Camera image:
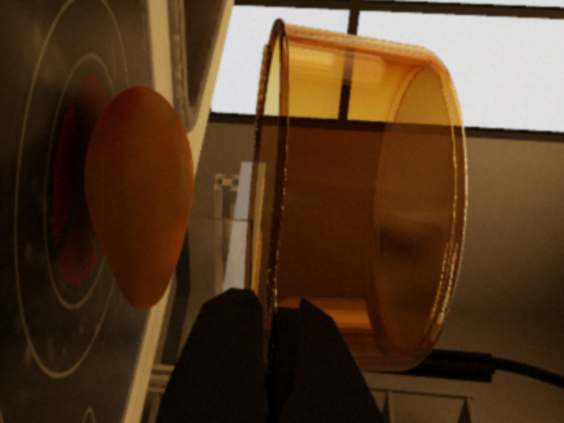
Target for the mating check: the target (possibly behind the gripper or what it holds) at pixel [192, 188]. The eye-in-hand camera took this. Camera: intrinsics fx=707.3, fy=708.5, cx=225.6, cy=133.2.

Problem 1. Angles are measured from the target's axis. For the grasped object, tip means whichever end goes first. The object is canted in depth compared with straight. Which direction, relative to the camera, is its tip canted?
Toward the camera

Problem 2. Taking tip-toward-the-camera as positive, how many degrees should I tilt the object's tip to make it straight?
-6.0 degrees
